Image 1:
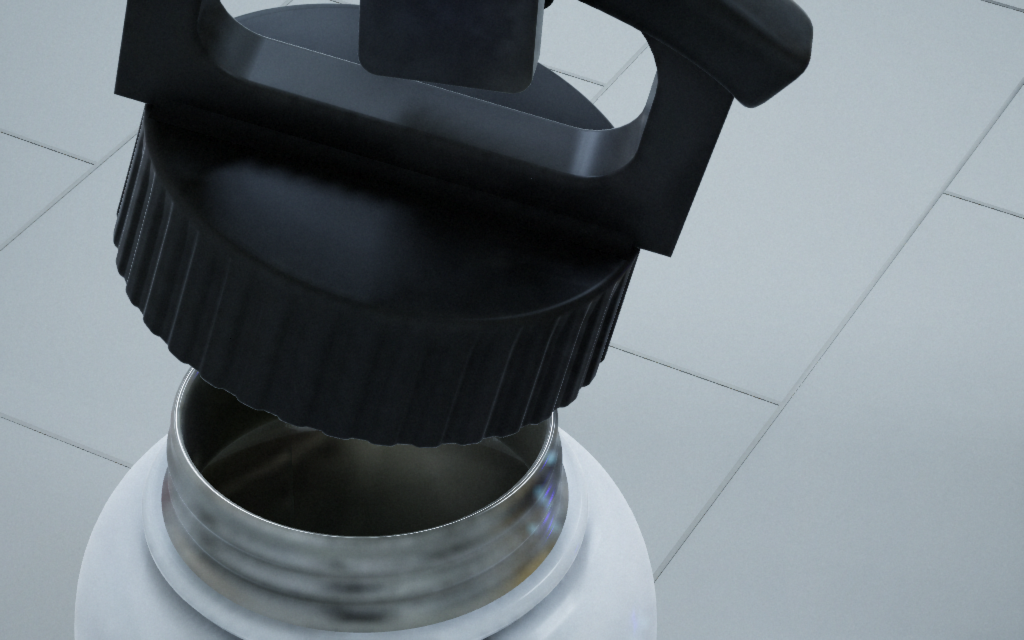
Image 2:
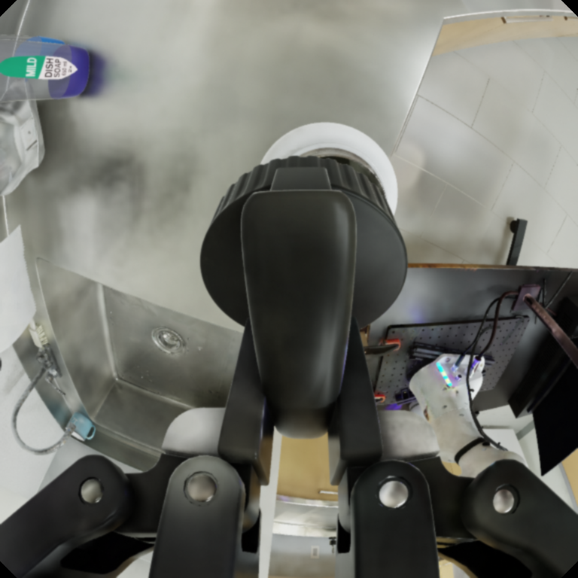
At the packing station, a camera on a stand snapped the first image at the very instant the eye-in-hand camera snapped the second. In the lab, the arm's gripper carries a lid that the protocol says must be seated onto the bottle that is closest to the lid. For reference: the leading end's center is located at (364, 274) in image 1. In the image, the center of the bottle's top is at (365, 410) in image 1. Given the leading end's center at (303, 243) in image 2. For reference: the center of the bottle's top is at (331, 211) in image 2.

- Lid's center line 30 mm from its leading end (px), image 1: (414, 98)
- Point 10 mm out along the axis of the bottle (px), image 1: (364, 357)
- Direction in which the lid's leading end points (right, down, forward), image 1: [-0.24, 0.75, 0.62]
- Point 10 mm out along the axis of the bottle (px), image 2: (333, 216)
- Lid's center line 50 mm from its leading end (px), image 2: (301, 361)
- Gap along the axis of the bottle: 35.3 mm
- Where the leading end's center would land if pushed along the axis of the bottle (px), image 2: (305, 216)
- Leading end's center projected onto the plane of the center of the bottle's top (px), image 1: (366, 470)

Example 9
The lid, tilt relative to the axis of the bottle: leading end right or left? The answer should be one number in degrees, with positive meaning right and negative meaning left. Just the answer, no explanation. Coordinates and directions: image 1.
-13

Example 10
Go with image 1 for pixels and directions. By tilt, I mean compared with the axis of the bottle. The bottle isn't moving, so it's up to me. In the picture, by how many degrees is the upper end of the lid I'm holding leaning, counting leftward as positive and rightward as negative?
-13°

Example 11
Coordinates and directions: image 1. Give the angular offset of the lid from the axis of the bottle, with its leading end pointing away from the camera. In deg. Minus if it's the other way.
2

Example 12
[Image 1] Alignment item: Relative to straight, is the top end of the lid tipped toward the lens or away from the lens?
The top end is tipped 2° toward the lens.

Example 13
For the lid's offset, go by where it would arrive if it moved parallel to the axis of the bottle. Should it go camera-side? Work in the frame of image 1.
No.
